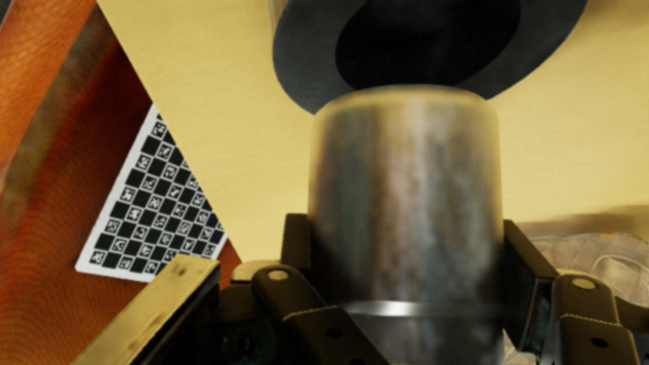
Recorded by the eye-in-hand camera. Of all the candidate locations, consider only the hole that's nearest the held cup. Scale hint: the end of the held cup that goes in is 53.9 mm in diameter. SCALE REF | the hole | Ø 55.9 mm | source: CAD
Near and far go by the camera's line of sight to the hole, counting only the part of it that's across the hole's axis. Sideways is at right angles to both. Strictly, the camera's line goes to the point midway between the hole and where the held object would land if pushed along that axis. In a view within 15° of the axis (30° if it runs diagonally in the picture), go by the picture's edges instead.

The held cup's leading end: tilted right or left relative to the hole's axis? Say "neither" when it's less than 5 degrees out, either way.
right

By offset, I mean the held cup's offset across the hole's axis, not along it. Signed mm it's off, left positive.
11.5 mm

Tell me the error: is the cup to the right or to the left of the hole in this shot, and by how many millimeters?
To the left, 11.5 millimeters

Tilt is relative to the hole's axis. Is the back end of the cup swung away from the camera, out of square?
Yes

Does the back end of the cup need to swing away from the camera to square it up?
No
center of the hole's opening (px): (425, 42)
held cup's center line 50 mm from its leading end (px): (401, 281)
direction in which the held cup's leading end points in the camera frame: [0.03, -0.99, 0.12]
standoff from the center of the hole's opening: 22.4 mm
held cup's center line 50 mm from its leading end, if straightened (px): (439, 271)
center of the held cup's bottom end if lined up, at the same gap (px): (441, 102)
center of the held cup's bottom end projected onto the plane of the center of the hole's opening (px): (387, 51)
